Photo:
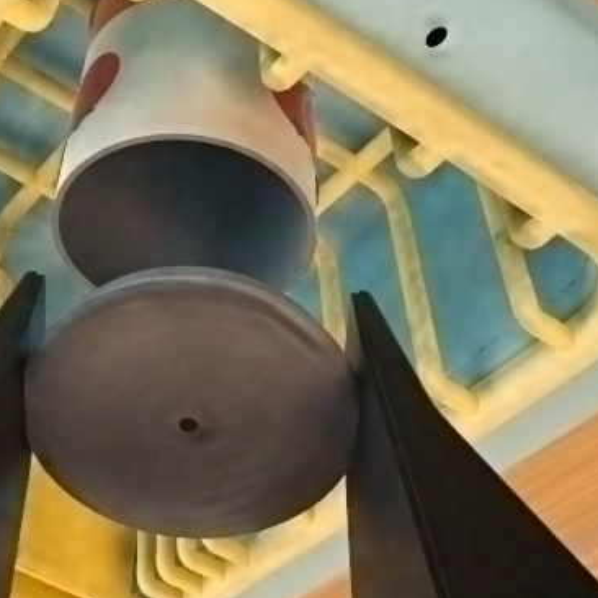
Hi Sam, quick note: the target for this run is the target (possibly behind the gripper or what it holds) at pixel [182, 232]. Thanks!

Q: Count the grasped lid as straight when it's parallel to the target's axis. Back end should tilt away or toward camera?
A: away
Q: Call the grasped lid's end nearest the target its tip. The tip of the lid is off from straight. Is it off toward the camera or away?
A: away
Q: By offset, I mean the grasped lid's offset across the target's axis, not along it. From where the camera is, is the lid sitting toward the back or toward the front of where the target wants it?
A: front
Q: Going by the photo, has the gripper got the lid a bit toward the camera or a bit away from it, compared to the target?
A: A bit toward the camera, 6.8 mm.
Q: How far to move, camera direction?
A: 6.8 mm away from the camera.
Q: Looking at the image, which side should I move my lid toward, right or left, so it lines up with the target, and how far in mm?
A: Left, 3.0 mm
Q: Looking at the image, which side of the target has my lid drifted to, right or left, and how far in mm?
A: Right, 3.0 mm
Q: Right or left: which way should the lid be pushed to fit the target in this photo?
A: It should be pushed to the left.
